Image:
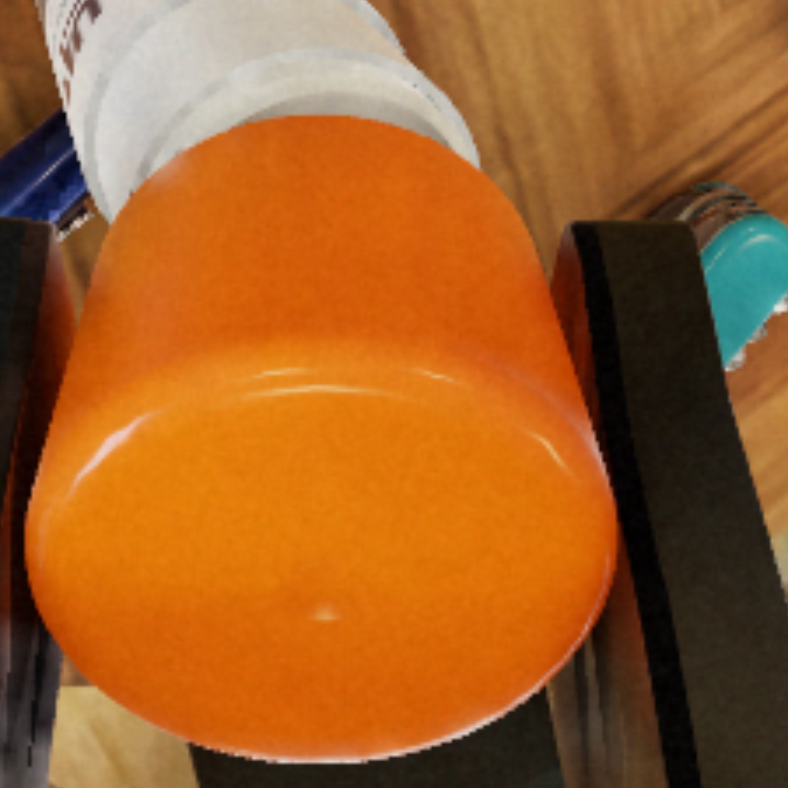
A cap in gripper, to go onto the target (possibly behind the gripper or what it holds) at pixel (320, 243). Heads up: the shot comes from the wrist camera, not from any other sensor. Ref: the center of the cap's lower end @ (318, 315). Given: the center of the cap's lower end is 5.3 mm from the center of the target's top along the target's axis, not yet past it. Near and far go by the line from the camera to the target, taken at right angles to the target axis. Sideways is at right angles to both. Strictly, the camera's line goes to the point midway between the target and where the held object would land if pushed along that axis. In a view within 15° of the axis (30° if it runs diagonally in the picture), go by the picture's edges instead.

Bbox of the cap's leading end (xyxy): [91, 111, 541, 487]
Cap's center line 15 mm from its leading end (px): (328, 462)
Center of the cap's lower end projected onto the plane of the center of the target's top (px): (295, 276)
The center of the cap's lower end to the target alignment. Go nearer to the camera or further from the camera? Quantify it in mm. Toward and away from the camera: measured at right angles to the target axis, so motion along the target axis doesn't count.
Nearer, 1.1 mm
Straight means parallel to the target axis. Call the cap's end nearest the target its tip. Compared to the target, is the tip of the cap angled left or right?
Right.
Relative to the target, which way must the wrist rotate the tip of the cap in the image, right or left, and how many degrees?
Left, 13 degrees
